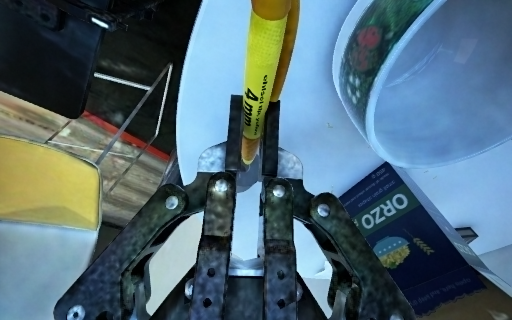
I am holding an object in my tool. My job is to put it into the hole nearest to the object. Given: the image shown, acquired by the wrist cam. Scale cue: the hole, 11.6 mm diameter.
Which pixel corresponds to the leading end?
[247, 161]
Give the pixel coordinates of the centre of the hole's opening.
[242, 165]
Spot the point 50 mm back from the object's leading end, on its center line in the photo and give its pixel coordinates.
[251, 130]
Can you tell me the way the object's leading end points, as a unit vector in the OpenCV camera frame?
[-0.08, 0.36, 0.93]
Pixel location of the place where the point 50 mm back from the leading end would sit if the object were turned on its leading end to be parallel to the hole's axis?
[268, 133]
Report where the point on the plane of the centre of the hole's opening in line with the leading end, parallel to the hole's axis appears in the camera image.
[242, 168]
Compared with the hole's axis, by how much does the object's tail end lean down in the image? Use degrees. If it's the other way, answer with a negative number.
-1
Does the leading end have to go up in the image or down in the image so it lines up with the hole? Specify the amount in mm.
Up, 2.3 mm
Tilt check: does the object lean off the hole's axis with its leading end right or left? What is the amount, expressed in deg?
Right, 11 degrees
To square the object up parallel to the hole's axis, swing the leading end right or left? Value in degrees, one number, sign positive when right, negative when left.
-11
